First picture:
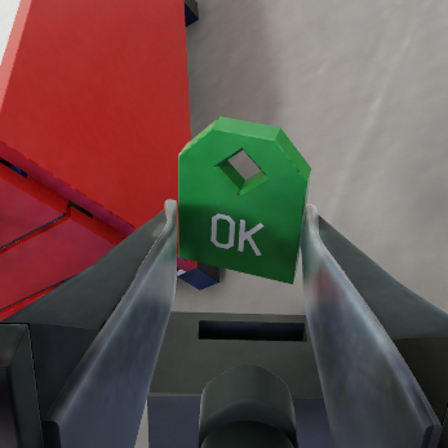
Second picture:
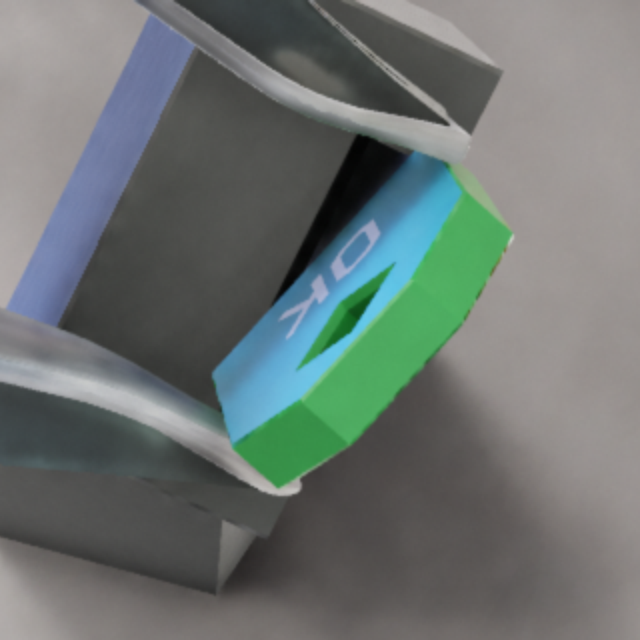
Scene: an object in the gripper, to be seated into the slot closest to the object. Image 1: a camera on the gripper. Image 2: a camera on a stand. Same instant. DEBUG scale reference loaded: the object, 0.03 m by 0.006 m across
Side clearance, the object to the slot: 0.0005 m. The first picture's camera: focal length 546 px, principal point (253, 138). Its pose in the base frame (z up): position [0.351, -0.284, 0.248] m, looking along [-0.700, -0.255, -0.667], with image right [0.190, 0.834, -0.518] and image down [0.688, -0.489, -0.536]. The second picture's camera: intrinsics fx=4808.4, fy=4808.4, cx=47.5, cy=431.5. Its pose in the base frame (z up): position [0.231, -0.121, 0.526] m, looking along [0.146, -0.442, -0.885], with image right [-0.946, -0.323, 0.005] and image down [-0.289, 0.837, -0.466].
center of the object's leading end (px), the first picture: (237, 263)
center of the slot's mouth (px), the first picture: (252, 330)
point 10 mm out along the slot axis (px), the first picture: (254, 304)
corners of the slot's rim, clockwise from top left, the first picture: (199, 320), (304, 323), (307, 341), (197, 339)
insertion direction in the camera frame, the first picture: [-0.06, 0.90, 0.44]
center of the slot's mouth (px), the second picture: (319, 287)
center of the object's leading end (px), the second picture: (342, 276)
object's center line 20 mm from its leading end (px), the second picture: (361, 317)
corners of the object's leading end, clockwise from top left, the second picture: (428, 134), (476, 177), (257, 416), (209, 374)
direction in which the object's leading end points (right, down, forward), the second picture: [-0.02, -0.21, 0.98]
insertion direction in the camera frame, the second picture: [-0.10, -0.24, 0.97]
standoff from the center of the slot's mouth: 28.2 mm
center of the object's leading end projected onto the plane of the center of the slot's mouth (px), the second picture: (298, 215)
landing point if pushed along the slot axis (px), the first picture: (232, 344)
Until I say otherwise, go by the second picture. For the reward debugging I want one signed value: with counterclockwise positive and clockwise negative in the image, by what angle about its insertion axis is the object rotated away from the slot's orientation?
-16°
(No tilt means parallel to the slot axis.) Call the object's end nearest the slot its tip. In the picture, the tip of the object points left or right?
right
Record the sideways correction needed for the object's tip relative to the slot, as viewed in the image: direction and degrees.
Left, 4°
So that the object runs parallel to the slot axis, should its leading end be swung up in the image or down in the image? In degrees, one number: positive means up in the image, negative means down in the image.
+2
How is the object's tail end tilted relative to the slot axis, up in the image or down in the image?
up
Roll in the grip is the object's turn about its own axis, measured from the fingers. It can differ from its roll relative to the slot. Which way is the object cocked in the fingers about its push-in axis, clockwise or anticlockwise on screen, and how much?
clockwise, 15°
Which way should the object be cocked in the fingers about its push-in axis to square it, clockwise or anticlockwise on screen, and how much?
anticlockwise, 15°
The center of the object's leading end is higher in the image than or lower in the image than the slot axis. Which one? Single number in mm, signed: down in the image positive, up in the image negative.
-7.3
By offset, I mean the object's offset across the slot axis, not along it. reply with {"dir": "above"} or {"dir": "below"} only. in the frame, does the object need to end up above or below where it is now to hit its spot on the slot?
{"dir": "below"}
